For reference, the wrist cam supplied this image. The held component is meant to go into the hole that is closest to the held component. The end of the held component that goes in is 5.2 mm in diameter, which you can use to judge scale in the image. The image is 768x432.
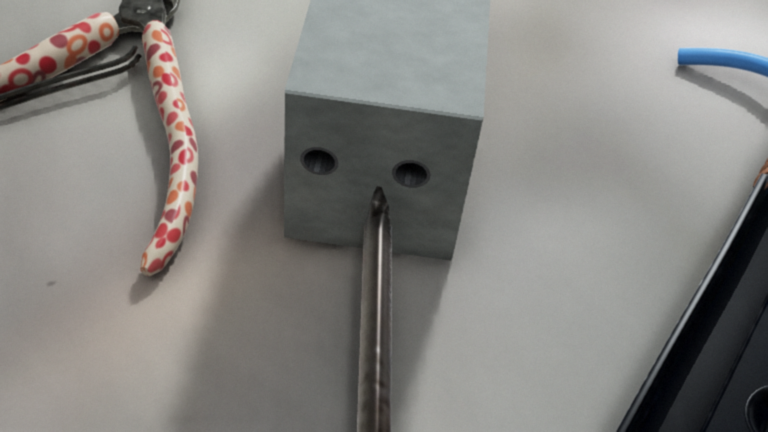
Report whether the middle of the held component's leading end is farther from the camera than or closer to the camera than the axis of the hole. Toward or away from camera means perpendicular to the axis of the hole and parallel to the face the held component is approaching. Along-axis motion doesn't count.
farther

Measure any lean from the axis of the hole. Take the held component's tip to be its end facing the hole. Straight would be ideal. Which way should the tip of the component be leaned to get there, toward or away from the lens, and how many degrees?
Toward the lens, 4°

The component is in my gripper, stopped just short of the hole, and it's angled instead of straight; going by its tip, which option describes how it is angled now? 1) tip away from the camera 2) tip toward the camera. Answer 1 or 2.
1

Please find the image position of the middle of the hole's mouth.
[411, 174]

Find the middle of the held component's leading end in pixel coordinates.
[378, 188]

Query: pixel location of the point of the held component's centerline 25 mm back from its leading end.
[377, 283]

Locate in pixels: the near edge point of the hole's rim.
[413, 162]

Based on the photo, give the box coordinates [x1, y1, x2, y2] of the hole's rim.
[395, 162, 426, 185]

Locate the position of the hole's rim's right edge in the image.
[427, 176]

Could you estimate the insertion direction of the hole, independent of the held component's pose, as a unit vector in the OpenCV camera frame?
[0.11, -0.73, 0.67]

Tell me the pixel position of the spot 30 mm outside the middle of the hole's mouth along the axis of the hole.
[395, 295]

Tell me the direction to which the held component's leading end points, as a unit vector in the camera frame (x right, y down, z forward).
[0.01, -0.69, 0.73]

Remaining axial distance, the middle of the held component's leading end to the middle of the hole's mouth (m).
0.0030 m

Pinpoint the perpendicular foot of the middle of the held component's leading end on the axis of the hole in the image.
[409, 185]

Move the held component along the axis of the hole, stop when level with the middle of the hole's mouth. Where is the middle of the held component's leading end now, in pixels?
[380, 177]
